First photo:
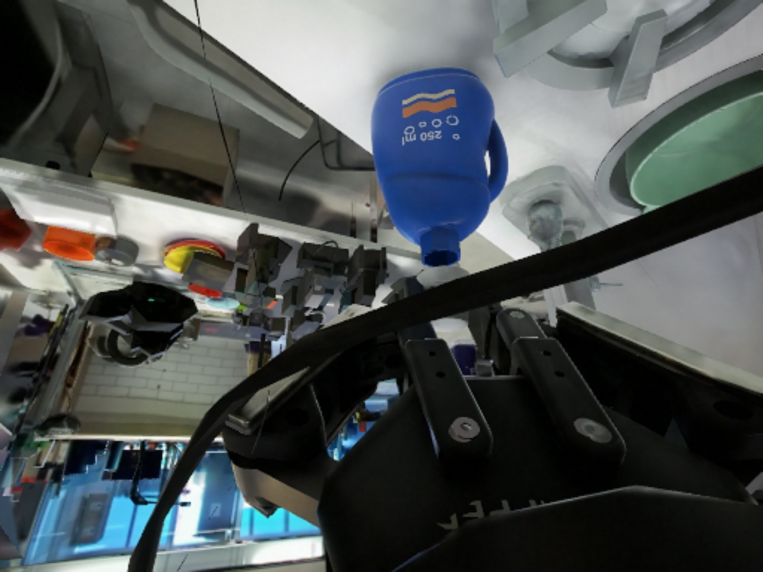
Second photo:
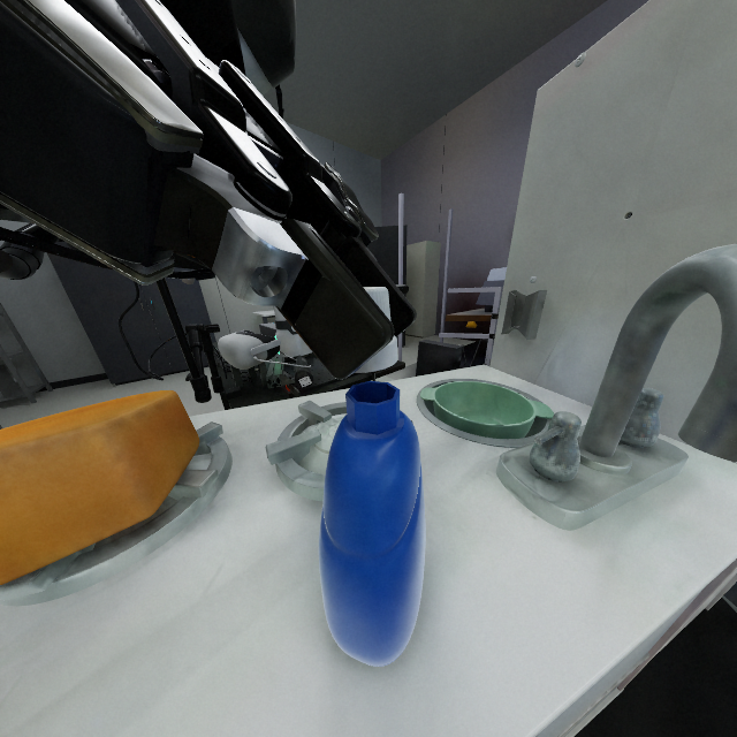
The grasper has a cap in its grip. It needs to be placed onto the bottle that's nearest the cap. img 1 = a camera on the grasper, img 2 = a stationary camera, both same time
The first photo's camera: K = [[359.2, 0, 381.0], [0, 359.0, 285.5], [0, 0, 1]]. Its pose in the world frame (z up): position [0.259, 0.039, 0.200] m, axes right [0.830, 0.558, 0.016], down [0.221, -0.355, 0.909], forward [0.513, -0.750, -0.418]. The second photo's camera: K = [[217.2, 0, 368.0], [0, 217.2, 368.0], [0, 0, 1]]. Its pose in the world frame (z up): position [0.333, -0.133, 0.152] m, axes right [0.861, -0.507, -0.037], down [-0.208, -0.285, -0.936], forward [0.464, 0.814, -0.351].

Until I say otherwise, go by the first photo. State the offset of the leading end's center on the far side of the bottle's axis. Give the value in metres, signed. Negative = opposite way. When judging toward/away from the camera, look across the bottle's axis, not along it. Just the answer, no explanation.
-0.004

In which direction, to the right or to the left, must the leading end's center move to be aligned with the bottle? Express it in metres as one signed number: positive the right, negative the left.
0.000
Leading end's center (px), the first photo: [443, 277]
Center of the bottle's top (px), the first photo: [440, 258]
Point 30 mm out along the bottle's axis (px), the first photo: [446, 316]
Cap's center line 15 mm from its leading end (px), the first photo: [445, 307]
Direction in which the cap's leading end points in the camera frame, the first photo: [0.00, -0.91, 0.41]
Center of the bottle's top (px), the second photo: [373, 391]
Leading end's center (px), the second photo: [361, 359]
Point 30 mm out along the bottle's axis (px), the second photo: [370, 306]
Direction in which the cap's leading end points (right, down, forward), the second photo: [0.04, 0.93, 0.36]
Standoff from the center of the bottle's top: 0.012 m
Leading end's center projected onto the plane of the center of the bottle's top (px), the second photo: [362, 390]
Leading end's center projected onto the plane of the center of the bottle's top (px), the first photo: [440, 254]
